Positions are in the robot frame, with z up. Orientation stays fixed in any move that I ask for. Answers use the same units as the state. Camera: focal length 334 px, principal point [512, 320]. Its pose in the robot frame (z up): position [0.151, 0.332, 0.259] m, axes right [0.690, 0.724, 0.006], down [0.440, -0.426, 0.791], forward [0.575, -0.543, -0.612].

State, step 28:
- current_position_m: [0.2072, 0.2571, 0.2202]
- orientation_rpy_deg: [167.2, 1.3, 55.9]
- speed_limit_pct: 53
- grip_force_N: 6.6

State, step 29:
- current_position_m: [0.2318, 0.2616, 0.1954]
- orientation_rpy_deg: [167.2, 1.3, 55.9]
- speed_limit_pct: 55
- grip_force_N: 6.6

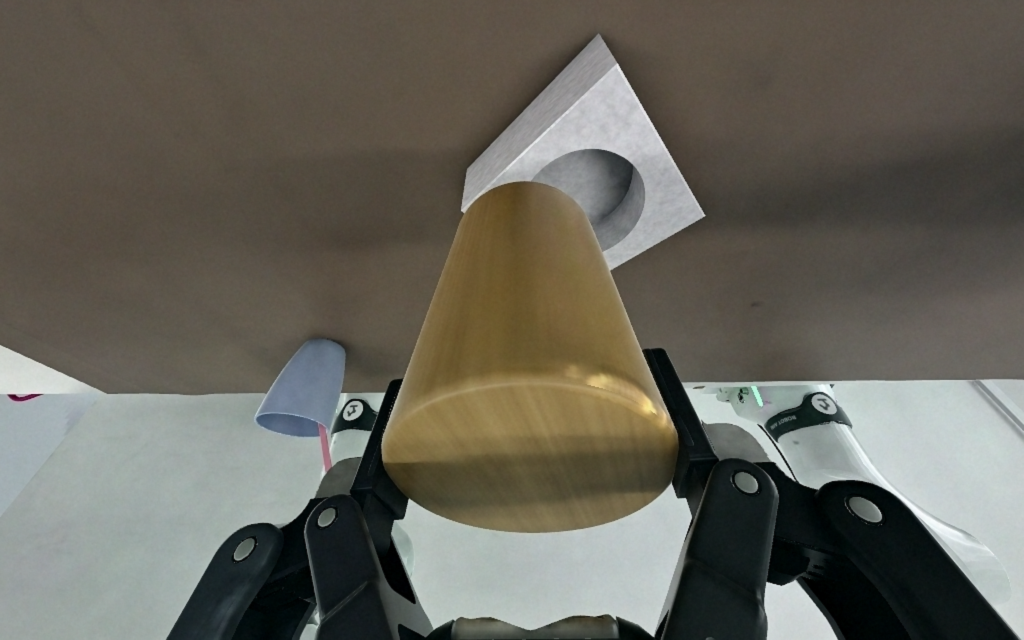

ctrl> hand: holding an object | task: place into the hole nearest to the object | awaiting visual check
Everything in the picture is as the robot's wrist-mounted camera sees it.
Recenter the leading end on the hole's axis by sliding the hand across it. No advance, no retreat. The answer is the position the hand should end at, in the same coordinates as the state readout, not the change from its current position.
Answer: [0.2675, 0.2855, 0.1954]
